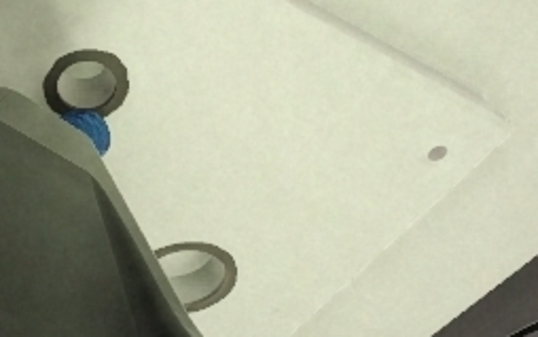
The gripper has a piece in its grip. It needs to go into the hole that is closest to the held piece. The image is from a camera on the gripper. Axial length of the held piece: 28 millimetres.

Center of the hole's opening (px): (86, 87)
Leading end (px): (83, 136)
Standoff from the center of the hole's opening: 4.5 mm
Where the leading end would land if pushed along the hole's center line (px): (82, 118)
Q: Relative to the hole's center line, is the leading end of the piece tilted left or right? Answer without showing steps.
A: Right
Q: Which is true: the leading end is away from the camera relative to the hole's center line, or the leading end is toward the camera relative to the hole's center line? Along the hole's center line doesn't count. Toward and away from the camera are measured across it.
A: Away
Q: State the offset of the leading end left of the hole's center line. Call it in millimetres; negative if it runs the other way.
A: 1.2
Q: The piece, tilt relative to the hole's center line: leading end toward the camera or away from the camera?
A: Away
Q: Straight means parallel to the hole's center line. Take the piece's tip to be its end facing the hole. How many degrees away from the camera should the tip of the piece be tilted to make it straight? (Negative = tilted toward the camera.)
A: -26°
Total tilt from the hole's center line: 32°
